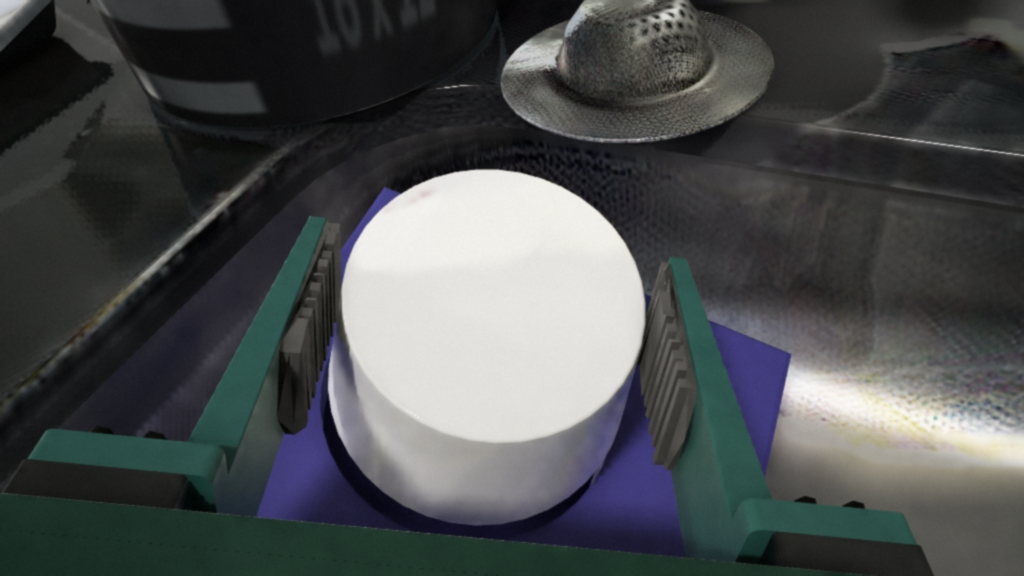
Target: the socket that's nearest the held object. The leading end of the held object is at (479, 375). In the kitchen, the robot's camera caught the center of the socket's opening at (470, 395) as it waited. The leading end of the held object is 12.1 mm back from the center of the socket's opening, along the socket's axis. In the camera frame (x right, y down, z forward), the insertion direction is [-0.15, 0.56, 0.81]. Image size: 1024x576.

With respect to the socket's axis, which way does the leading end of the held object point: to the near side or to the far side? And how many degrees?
7 deg to the far side

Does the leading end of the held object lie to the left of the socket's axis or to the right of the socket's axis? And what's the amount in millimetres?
1.0 mm right

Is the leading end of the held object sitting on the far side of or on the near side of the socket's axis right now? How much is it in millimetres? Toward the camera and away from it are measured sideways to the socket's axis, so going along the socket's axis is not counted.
0.4 mm to the far side
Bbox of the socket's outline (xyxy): [321, 276, 613, 541]
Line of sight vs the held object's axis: 22 deg
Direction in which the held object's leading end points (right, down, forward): [-0.12, 0.46, 0.88]
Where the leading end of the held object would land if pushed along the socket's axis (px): (474, 395)
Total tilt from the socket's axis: 7 deg
